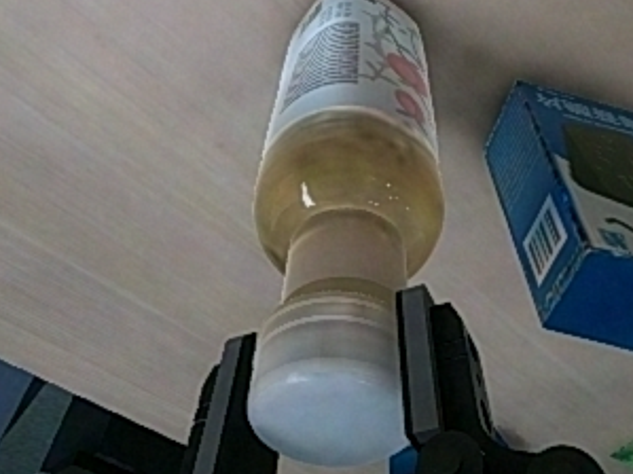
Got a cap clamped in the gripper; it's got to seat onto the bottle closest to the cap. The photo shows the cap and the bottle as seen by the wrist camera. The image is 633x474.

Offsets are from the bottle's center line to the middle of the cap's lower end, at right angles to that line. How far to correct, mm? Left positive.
-1.3 mm
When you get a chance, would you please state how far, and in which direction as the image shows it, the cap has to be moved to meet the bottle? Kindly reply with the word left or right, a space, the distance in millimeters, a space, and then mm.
right 1.3 mm
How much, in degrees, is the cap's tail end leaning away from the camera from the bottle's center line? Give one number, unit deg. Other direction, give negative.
-1
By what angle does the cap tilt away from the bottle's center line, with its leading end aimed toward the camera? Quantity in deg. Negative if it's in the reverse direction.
-1
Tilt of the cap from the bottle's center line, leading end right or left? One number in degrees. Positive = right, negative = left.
1
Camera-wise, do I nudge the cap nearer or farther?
farther
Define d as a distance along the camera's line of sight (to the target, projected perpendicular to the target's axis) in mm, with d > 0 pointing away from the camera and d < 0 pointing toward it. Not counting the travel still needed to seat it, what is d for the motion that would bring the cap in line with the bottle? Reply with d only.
1.9
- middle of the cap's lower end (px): (338, 346)
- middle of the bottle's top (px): (344, 321)
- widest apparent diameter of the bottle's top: 132 px
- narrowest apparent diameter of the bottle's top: 84 px
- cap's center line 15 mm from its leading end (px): (335, 401)
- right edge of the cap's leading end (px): (420, 350)
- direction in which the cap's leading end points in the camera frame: [0.03, -0.57, 0.82]
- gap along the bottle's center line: 9.2 mm
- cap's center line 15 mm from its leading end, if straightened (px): (336, 402)
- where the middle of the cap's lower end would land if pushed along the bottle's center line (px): (339, 317)
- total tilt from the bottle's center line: 2 degrees
